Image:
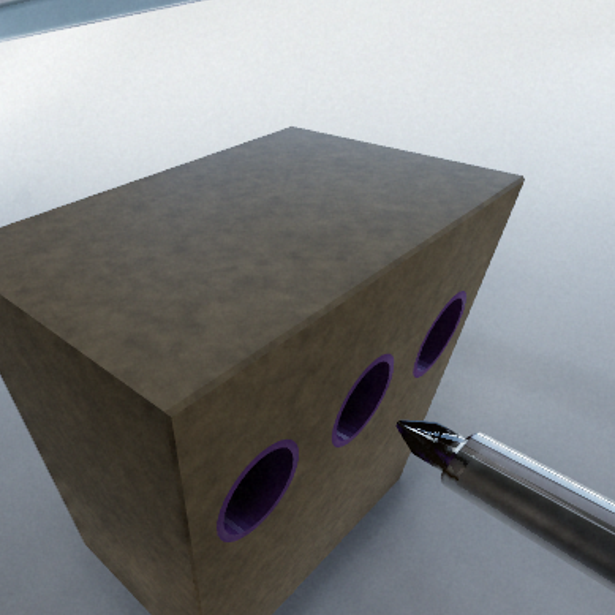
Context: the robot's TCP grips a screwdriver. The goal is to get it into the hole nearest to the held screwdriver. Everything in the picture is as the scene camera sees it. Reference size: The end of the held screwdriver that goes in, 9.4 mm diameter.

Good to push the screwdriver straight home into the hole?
Not yet. Swing the screwdriver's back end 9° further from the camera, pivoting on its leading end. Then slide it straight in.
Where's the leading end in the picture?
(397, 423)
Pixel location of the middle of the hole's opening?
(363, 402)
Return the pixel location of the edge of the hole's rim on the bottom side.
(340, 440)
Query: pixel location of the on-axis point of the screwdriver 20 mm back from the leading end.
(518, 491)
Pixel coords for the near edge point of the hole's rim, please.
(350, 395)
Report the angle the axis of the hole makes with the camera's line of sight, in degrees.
72
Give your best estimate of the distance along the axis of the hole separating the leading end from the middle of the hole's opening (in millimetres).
6.5
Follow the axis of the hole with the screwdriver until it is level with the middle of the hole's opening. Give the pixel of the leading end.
(364, 404)
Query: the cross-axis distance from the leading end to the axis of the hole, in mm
0.9
